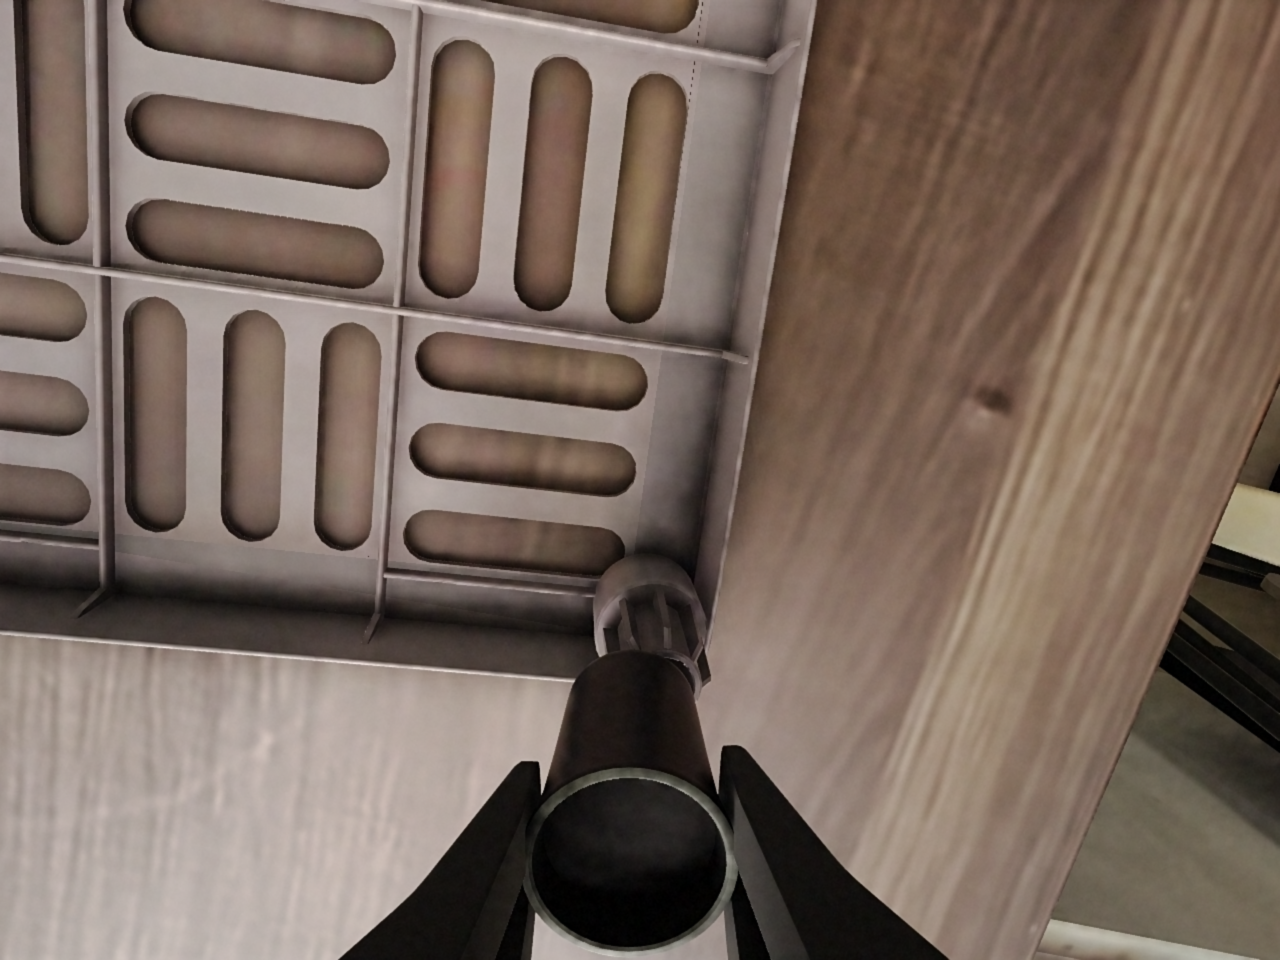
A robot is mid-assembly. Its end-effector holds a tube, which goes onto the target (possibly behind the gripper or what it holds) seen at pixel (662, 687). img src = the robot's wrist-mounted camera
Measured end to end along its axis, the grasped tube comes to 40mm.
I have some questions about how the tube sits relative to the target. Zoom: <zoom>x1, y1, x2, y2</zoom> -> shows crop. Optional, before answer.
<zoom>470, 590, 780, 900</zoom>
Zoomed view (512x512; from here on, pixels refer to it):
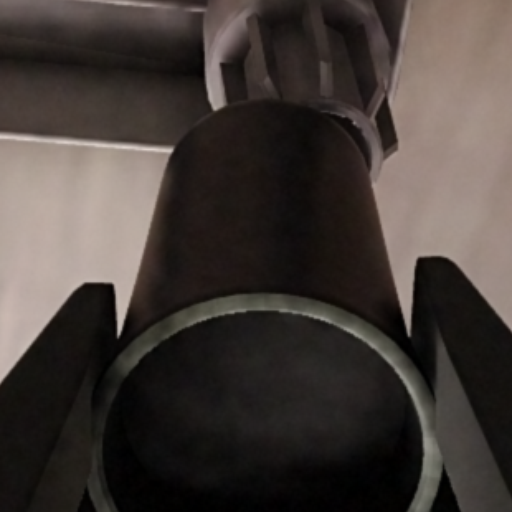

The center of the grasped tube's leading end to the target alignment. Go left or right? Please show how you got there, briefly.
Leading end at (266, 189), target at (317, 160)
Gap along the axis ≈ 1.4 mm
Pushed straight on, it lands at (265, 182)
Its miss has a component of 55.4 px left
Scale that way ≈ 9.13 px/mm
Offset = 55.4 / 9.13 = 6.1 mm
=> right

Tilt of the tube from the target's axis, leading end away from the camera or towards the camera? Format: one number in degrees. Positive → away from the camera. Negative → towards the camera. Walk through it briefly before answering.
Leading end at (266, 189)
30 mm back along its center line: (264, 370)
If it were straight, that would be at (292, 371)
The difference has a component of 6.2 px towards the camera
At about 10.34 px/mm, that's 6.2 / 10.34 = 0.6 mm
Its tail end leans asin(0.6 / 30) = 1° that way, so its leading end points away from the camera
=> 1

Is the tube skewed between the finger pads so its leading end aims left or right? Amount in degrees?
0°

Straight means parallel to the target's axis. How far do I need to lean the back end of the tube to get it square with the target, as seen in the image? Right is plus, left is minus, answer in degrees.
4°

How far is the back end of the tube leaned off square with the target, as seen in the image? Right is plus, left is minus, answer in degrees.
-4°

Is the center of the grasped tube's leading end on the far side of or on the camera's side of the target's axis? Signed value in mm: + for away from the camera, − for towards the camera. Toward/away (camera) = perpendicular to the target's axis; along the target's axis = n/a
1.4

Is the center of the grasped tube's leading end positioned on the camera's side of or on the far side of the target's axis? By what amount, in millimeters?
far side, 1.4 mm

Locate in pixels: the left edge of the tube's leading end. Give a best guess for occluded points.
(164, 205)

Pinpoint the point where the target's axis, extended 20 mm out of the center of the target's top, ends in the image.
(342, 265)

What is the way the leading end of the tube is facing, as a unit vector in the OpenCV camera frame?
[0.00, -0.21, 0.98]
